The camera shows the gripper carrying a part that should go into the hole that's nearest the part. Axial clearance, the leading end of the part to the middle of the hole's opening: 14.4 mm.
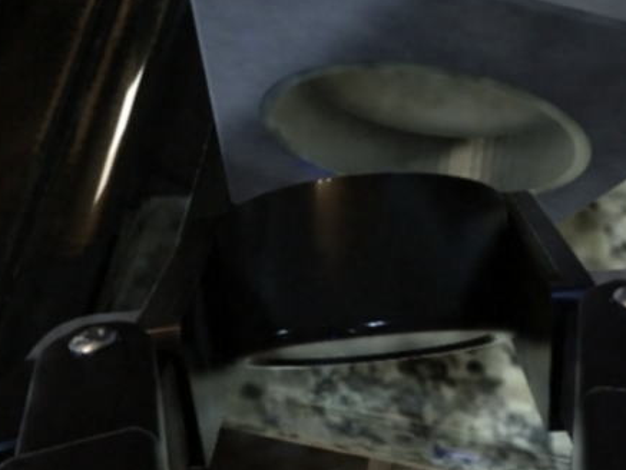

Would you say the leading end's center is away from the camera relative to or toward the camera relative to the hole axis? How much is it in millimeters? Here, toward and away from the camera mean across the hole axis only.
0.7 mm away
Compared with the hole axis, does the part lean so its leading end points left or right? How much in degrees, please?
14.6 degrees left
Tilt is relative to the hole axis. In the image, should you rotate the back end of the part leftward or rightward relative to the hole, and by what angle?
Leftward, 14.6°
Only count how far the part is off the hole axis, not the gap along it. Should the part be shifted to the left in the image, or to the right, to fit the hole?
It should be shifted to the right.
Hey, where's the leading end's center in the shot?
[363, 220]
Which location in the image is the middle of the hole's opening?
[421, 144]
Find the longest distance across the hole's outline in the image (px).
305
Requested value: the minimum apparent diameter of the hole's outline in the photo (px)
119
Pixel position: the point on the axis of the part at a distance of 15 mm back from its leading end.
[371, 311]
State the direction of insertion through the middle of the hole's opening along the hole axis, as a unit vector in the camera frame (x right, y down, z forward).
[0.16, -0.94, 0.29]
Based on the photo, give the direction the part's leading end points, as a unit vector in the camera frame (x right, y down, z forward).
[-0.10, -0.95, 0.28]
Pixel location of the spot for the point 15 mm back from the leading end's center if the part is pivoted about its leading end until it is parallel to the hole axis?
[347, 311]
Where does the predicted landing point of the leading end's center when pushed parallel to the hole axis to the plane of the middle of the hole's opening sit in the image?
[377, 138]
